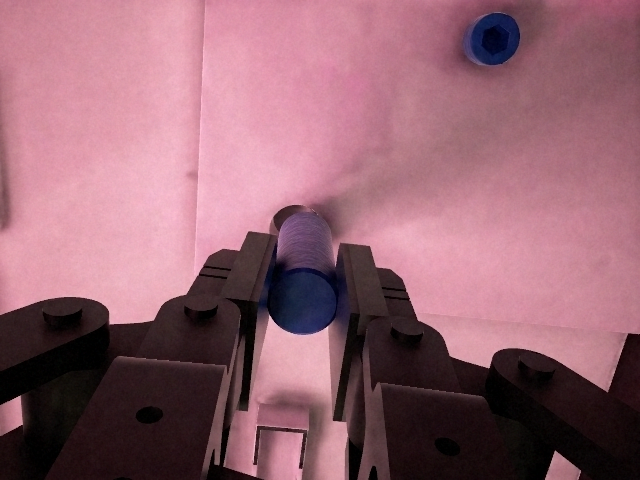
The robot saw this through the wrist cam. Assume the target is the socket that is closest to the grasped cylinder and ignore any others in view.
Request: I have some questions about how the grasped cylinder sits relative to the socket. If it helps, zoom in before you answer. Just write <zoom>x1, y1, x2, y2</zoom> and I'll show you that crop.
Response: <zoom>240, 200, 390, 350</zoom>
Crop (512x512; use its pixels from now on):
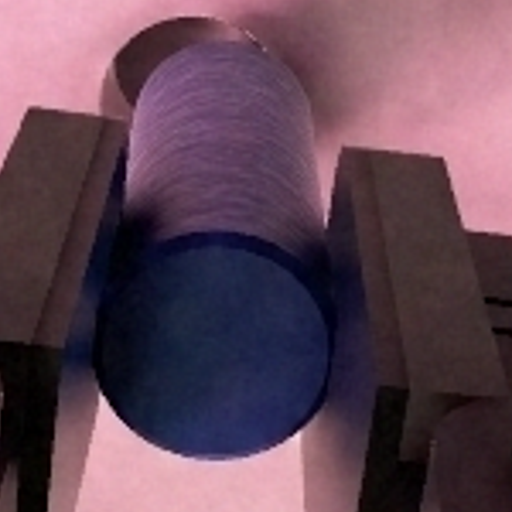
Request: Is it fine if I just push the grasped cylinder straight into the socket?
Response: Not yet. Tilt the grasped cylinder's tail end 2° away from the camera, pivoting on its leading end. Shift the grasped cylinder 2.7 mm left. Then guide it straight in.
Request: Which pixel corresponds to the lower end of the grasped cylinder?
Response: [223, 124]
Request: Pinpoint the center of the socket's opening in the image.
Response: [193, 105]
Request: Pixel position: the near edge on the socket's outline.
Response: [198, 17]
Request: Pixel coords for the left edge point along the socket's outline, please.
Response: [101, 99]
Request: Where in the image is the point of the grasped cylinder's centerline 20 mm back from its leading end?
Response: [220, 199]
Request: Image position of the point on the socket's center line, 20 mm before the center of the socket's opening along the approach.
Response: [185, 184]
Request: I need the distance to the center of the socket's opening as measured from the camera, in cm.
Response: 16.1 cm
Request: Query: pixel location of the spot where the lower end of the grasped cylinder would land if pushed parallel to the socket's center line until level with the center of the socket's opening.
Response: [223, 110]
